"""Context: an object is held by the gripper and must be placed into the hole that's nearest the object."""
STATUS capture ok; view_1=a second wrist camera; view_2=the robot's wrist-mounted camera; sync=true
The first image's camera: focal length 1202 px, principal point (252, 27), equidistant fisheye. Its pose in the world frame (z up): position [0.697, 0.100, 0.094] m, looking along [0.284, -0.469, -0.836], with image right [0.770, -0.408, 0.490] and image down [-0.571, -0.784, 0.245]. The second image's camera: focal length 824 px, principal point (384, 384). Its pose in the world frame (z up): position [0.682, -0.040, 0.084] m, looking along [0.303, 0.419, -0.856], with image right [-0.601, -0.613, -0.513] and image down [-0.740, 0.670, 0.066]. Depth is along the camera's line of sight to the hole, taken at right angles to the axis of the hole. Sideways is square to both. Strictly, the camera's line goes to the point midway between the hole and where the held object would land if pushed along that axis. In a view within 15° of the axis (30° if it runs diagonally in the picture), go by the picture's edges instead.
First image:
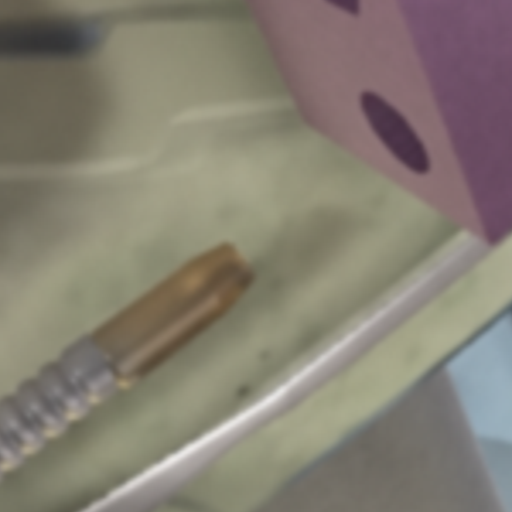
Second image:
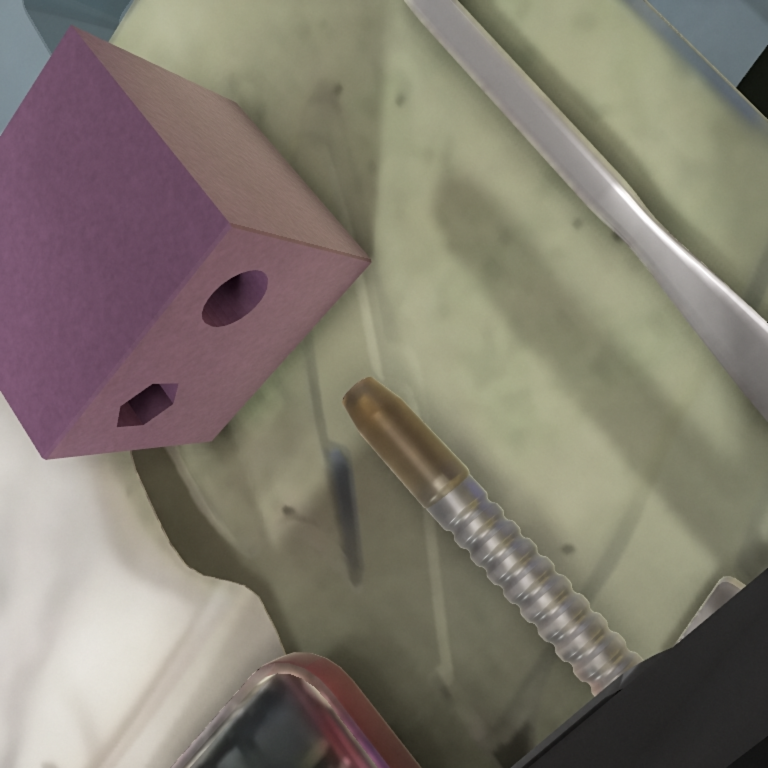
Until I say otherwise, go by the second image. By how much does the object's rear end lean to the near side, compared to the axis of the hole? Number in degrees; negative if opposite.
-1
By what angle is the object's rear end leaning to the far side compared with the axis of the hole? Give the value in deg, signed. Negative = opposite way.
1
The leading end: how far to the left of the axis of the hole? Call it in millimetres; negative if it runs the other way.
-5.8
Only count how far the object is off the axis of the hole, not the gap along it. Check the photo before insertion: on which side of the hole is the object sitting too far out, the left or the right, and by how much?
The right, 5.8 mm
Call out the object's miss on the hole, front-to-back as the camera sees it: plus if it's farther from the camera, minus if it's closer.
+2.0 mm
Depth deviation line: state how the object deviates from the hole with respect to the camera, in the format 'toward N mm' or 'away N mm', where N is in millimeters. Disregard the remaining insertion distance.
away 2.0 mm
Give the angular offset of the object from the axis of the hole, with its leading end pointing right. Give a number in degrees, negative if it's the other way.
-4
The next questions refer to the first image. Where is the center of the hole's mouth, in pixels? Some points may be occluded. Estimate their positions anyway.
(394, 132)
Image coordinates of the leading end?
(242, 258)
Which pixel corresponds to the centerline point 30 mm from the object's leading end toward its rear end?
(41, 414)
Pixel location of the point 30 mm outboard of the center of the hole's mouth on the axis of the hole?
(194, 292)
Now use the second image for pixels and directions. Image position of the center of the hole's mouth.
(236, 299)
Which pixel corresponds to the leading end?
(355, 388)
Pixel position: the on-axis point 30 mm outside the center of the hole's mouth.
(353, 451)
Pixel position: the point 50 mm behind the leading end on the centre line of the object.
(605, 664)
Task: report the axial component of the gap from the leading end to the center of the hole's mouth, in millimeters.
22.3 mm
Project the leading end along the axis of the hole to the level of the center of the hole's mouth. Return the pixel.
(270, 281)
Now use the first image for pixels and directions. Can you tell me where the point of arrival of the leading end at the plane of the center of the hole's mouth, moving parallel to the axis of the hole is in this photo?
(383, 145)
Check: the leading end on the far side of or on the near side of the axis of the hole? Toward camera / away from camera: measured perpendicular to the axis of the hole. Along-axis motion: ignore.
Far side
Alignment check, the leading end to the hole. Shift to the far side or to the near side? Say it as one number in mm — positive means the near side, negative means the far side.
6.1
